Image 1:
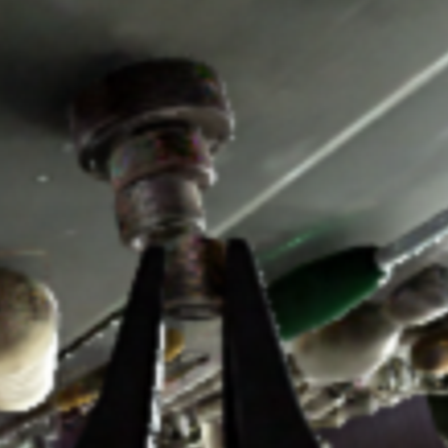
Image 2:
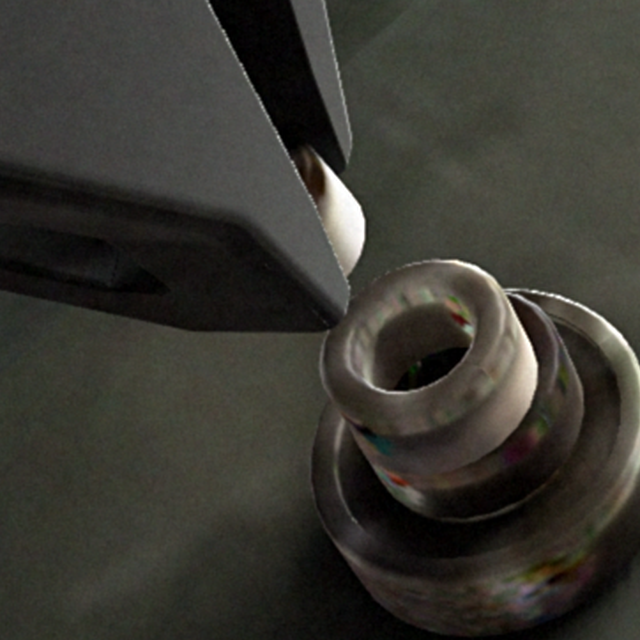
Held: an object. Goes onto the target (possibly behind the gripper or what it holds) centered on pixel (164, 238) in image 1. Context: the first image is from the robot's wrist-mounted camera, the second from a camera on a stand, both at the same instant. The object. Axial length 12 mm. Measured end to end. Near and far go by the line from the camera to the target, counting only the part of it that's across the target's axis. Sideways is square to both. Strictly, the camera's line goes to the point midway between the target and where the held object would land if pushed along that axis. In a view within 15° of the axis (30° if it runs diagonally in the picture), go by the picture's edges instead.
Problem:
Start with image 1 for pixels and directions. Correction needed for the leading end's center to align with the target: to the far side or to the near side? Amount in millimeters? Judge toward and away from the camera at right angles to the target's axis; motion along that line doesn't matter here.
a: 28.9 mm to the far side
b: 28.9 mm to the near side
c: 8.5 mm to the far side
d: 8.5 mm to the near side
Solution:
c
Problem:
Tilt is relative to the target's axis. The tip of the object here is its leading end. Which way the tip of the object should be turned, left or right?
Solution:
It should be turned to the left.
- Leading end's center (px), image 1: [195, 244]
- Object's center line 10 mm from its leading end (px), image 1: [194, 301]
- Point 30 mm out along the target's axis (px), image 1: [202, 399]
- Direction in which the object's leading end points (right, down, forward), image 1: [0.02, -0.95, 0.30]
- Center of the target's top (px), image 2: [410, 333]
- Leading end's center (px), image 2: [301, 247]
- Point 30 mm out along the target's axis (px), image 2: [267, 82]
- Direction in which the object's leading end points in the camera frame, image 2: [0.22, 0.45, 0.87]
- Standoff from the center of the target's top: 5.5 mm
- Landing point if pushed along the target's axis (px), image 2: [326, 287]
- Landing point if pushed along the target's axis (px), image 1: [188, 215]
